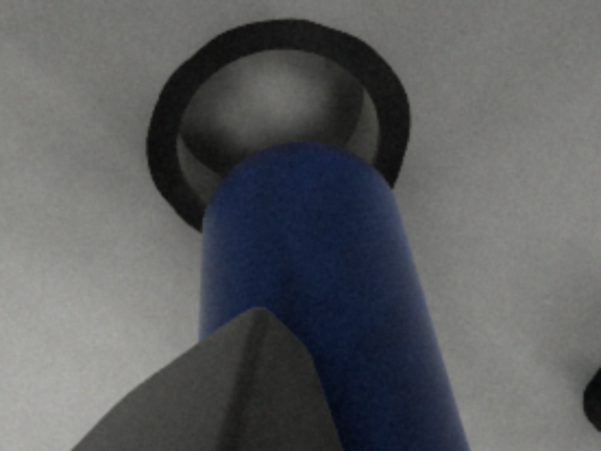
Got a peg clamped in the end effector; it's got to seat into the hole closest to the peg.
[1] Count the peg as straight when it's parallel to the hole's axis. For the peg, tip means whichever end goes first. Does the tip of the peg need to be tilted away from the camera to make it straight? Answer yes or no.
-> no

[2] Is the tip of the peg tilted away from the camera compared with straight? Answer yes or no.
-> yes

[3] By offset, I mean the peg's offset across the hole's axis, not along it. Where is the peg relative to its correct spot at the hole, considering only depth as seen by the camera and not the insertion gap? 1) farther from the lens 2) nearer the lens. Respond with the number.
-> 1

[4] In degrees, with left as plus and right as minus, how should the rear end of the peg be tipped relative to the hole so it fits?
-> -3°

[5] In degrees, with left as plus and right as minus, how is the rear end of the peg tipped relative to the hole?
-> +3°

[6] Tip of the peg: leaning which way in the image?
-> Right
